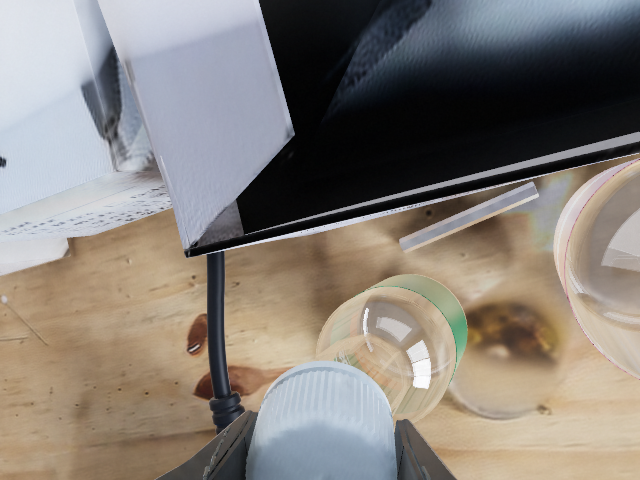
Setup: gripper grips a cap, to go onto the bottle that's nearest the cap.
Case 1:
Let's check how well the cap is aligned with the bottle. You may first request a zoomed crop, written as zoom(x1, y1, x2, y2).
zoom(200, 250, 430, 480)
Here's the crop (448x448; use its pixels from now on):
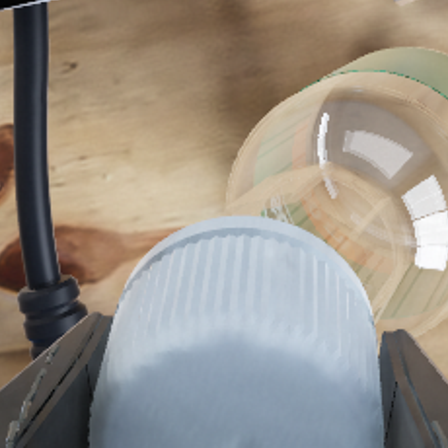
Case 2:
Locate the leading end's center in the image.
(244, 333)
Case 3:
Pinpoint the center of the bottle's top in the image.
(283, 288)
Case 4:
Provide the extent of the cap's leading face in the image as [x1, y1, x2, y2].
[115, 215, 374, 445]
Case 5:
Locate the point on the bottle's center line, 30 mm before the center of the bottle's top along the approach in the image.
(207, 371)
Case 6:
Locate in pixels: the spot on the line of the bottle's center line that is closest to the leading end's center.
(245, 330)
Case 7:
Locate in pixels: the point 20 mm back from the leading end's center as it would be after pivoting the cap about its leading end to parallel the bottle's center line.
(186, 398)
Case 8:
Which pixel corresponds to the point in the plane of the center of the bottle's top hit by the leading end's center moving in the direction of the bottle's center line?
(282, 291)
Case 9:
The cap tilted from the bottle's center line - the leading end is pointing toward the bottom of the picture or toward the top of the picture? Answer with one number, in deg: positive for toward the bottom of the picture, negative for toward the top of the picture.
-10.9
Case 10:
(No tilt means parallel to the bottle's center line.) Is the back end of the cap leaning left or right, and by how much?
Right, 15.1°
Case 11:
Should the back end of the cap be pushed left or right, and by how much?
Left, 15.1°
